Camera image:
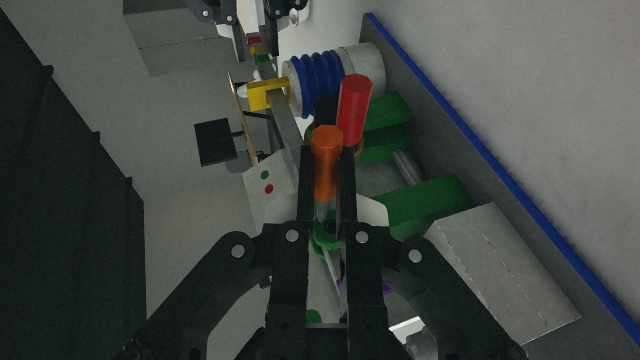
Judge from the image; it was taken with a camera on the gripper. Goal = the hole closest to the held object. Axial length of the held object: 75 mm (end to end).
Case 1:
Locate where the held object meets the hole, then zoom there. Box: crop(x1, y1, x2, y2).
crop(260, 170, 360, 270)
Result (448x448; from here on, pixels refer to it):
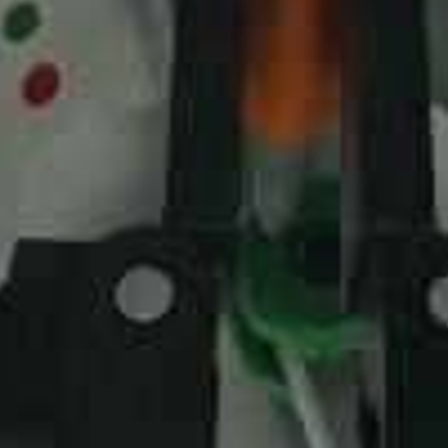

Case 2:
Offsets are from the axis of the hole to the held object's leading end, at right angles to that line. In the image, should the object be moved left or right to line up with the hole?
Right

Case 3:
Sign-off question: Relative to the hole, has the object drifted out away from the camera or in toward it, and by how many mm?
Out away from the camera, 2.0 mm

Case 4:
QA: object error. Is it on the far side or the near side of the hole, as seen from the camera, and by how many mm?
Far side, 2.0 mm

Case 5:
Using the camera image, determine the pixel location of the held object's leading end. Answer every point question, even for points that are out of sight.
[273, 224]

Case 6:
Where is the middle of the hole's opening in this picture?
[323, 253]

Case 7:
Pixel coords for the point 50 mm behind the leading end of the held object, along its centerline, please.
[289, 6]

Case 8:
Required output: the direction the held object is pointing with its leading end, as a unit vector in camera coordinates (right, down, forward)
[-0.03, 0.57, 0.82]

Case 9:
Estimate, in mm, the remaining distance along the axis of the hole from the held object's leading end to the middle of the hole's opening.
2.1 mm

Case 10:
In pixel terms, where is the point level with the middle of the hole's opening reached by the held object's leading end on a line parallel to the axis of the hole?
[272, 231]
